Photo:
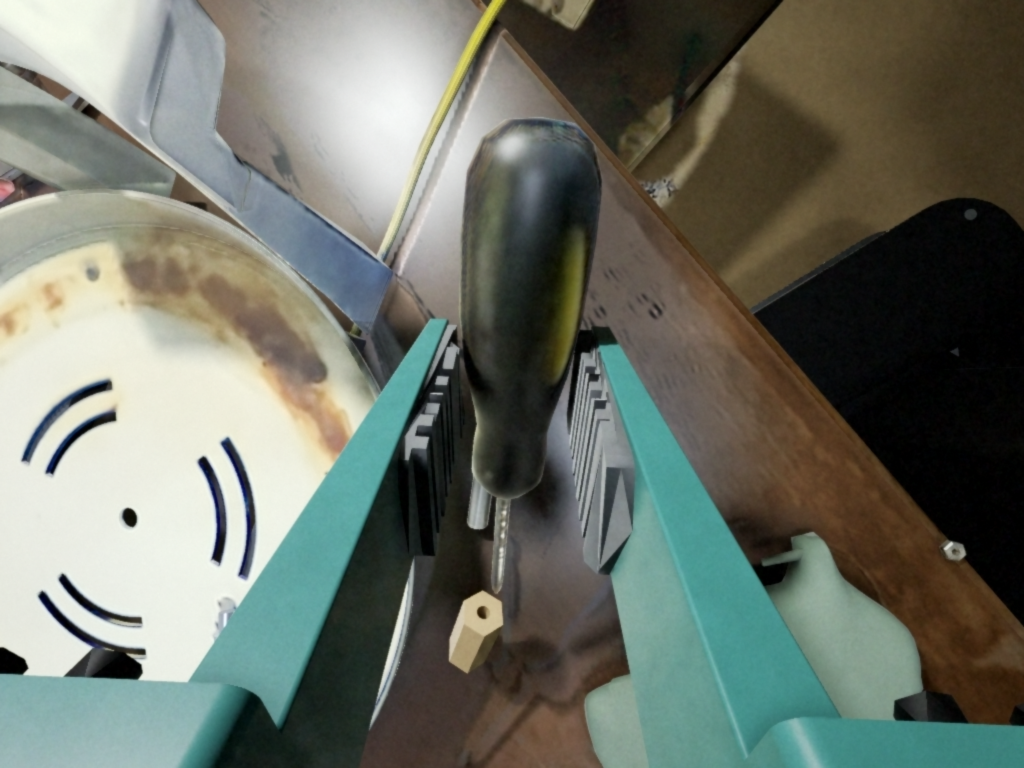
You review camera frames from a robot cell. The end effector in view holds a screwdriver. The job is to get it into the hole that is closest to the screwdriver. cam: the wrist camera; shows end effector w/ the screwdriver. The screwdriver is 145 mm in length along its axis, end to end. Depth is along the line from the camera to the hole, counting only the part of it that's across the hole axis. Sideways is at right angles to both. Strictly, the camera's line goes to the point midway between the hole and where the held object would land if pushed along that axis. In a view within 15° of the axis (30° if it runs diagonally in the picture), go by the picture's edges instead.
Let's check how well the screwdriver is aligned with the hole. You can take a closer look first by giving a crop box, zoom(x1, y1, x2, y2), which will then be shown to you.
zoom(450, 530, 570, 650)
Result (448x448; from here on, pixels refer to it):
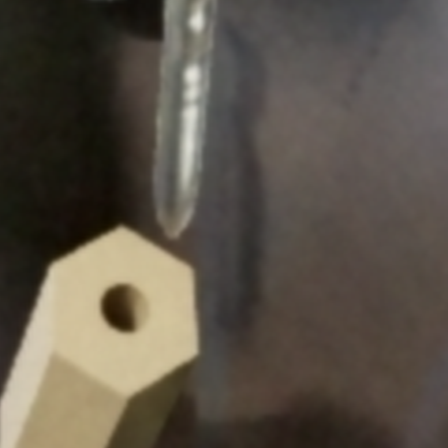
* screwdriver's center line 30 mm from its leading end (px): [193, 35]
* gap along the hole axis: 11.1 mm
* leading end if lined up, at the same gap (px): [149, 251]
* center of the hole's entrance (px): [125, 308]

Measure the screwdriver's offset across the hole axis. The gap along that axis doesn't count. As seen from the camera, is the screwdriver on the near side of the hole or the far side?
far

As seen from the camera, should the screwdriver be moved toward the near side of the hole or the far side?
near
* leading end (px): [171, 232]

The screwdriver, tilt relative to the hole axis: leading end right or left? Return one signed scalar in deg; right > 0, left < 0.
10

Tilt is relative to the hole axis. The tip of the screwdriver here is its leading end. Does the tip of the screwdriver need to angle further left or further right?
Further left
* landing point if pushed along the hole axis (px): [146, 288]
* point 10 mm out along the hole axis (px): [147, 257]
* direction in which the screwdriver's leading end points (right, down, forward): [-0.08, 0.84, 0.54]
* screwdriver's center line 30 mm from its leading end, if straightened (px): [251, 53]
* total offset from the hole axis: 3.1 mm
